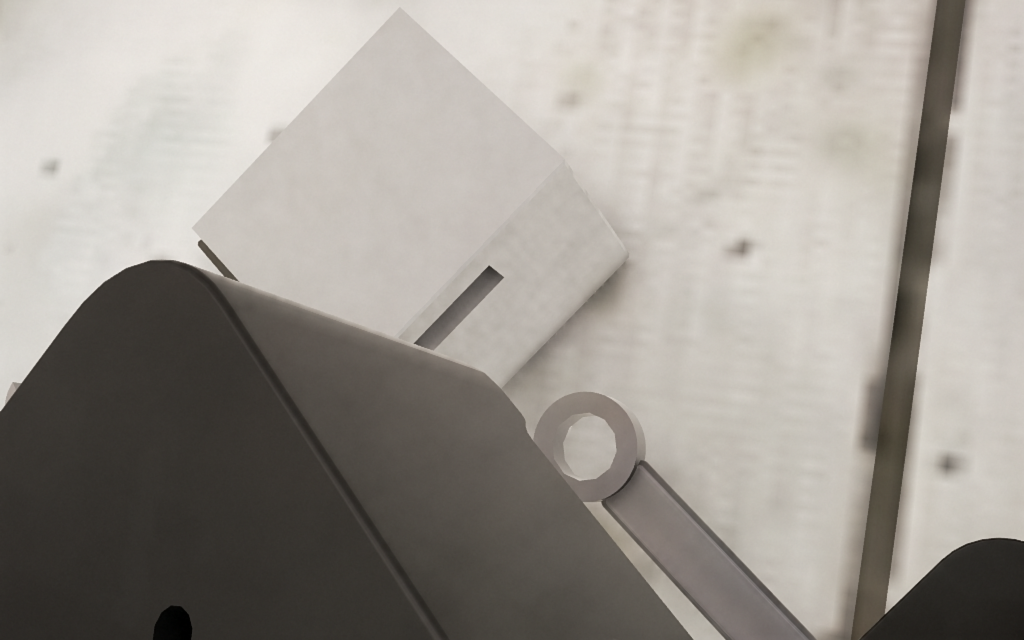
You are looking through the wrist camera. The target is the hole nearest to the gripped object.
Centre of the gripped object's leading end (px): [553, 409]
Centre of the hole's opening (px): [454, 315]
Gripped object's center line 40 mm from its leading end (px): [728, 590]
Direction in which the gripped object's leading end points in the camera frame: [-0.66, -0.67, 0.35]

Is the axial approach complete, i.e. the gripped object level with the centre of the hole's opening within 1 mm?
No
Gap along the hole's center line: 26.7 mm
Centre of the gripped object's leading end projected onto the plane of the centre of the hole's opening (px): [448, 301]

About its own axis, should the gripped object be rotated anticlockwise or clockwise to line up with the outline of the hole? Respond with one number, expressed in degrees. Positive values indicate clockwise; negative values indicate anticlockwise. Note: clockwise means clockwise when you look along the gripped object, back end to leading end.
5

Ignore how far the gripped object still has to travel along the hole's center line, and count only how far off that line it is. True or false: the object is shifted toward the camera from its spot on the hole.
True

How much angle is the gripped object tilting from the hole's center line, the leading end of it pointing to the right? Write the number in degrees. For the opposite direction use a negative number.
0

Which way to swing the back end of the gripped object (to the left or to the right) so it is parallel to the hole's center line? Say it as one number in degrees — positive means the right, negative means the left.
0

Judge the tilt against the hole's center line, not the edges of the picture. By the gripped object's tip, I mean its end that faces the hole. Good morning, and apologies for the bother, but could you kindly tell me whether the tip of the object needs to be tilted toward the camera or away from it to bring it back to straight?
Toward

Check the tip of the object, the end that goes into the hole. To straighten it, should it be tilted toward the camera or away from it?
Toward the camera
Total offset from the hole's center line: 7.3 mm
